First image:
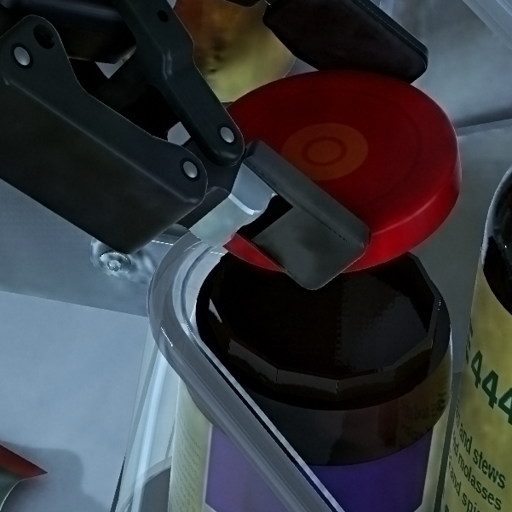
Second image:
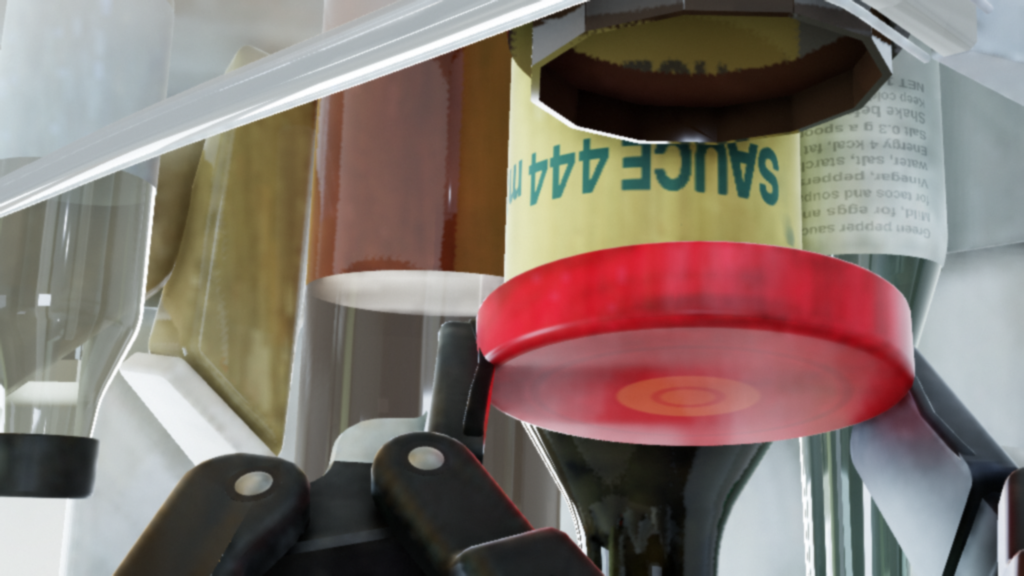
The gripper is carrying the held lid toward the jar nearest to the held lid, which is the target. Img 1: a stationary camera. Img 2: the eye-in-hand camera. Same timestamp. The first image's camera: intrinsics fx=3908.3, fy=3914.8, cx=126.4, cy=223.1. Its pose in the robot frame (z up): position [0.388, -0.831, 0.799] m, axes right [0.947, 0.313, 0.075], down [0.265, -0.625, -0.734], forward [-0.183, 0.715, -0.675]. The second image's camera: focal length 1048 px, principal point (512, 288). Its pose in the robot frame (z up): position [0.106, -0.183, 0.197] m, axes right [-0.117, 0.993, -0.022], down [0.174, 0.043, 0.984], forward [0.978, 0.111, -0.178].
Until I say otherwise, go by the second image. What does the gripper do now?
Tilt the held lid's back end 12° to the far side, pivoting on its leading end. Shift the held lid 3 mm right and 4 mm to the far side. Then push it straight on.
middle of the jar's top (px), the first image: (325, 296)
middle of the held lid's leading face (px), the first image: (328, 186)
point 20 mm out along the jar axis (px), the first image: (334, 237)
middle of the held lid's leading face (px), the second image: (686, 327)
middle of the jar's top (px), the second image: (703, 90)
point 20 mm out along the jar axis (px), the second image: (704, 210)
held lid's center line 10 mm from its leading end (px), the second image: (687, 390)
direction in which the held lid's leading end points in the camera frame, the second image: [0.04, -0.93, 0.38]
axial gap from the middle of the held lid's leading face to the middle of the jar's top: 39 mm
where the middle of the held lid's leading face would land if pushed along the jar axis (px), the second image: (684, 82)
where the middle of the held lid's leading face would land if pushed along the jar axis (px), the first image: (311, 303)
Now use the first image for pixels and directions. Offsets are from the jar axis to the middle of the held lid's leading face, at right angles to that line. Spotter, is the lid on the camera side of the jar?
Yes
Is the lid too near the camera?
Yes
